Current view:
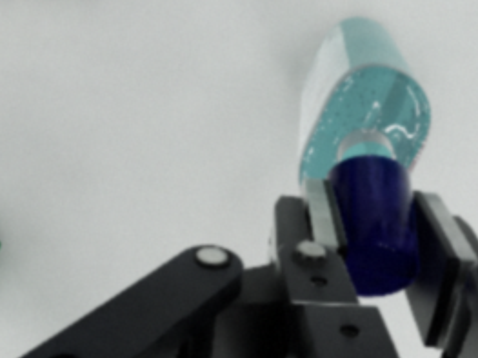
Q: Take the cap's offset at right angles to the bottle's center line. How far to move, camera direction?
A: 1.9 mm toward the camera.
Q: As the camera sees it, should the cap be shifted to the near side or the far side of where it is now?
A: the near side
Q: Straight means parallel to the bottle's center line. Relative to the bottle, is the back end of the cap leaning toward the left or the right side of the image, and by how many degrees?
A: Toward the left side, 7 degrees
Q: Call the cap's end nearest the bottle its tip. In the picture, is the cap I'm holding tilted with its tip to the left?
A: No
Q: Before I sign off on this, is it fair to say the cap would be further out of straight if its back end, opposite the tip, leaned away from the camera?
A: Yes
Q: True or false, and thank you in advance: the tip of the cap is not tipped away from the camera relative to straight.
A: True
